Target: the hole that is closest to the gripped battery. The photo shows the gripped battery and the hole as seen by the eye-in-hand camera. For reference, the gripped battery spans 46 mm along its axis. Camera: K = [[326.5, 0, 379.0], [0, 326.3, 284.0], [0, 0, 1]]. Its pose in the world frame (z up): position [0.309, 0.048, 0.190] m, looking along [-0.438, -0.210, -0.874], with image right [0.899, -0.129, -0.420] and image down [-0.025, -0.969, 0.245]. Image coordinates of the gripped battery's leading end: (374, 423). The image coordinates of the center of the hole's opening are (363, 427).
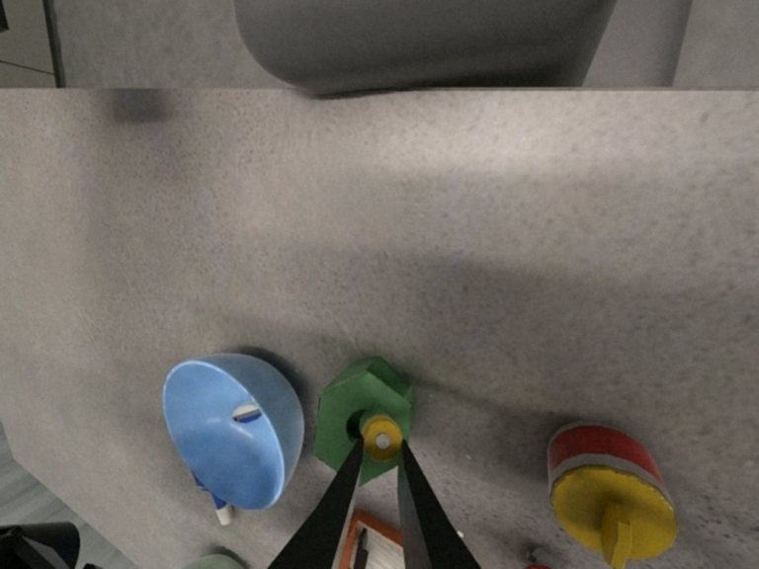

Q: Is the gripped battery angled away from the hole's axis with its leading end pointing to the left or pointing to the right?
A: right

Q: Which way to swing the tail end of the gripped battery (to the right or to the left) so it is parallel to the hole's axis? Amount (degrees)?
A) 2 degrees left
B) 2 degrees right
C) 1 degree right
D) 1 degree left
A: B

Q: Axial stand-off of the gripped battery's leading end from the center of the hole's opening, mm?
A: Hard to tell from nearly end-on: roughly 0 to 14 mm. A side view would help.
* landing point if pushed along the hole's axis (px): (373, 422)
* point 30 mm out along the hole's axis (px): (368, 441)

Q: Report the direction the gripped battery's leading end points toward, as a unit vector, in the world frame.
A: [-0.51, -0.44, -0.74]
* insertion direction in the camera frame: [-0.13, 0.22, 0.97]

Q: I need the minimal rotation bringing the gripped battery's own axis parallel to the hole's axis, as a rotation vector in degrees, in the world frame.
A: [2, 2, -2]

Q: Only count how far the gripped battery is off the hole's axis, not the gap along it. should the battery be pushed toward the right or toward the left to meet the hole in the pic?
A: toward the left

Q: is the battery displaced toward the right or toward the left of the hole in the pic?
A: toward the right

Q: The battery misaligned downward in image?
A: No

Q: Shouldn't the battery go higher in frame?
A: No

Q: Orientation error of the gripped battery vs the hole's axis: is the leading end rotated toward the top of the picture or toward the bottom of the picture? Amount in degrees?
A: 2 degrees down

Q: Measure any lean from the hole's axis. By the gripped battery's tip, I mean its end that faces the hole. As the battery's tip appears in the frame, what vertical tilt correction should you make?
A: Tip tilted up
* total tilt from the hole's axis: 3 degrees
